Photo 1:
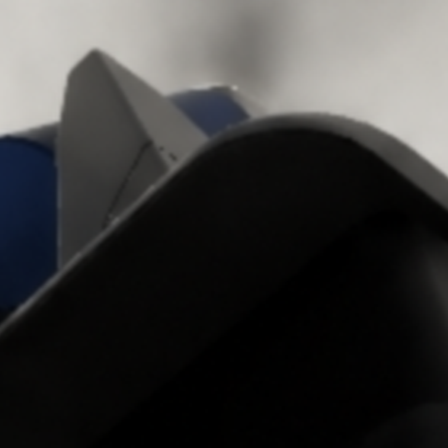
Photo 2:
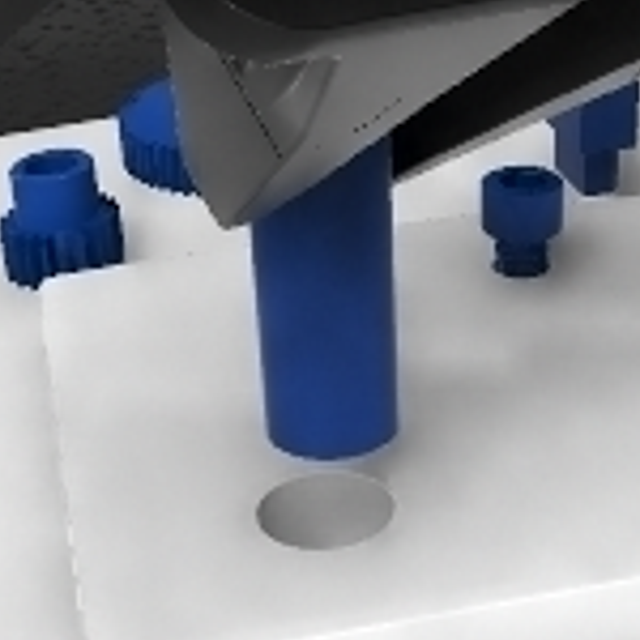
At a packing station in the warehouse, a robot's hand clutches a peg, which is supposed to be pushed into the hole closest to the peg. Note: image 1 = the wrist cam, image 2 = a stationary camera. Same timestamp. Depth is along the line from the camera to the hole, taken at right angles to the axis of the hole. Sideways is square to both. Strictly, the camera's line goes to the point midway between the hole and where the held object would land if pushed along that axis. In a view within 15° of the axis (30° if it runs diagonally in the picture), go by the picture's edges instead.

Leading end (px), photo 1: (201, 154)
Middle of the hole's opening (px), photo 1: (219, 151)
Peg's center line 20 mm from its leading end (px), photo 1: (136, 178)
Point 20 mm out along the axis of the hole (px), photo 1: (161, 185)
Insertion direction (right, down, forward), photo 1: [0.35, -0.18, 0.92]
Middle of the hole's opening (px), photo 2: (325, 508)
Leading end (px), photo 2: (333, 430)
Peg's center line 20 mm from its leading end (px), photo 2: (323, 275)
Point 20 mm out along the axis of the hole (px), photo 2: (314, 365)
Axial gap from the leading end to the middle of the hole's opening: 10 mm
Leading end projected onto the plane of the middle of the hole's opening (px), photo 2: (338, 501)
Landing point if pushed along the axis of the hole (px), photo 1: (229, 139)
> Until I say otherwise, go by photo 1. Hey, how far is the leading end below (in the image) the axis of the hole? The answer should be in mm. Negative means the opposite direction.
-1
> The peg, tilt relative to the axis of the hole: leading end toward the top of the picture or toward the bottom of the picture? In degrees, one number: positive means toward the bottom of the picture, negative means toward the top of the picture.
4
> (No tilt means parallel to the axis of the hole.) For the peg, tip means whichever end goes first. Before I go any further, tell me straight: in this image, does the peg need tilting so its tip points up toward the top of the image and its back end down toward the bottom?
Yes
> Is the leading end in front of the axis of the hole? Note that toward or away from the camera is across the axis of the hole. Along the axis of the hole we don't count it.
Yes
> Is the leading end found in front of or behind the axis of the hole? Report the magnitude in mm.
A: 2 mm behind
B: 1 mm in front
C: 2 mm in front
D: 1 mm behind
C
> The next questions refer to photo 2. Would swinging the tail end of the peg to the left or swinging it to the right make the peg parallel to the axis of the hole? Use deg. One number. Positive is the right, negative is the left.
0
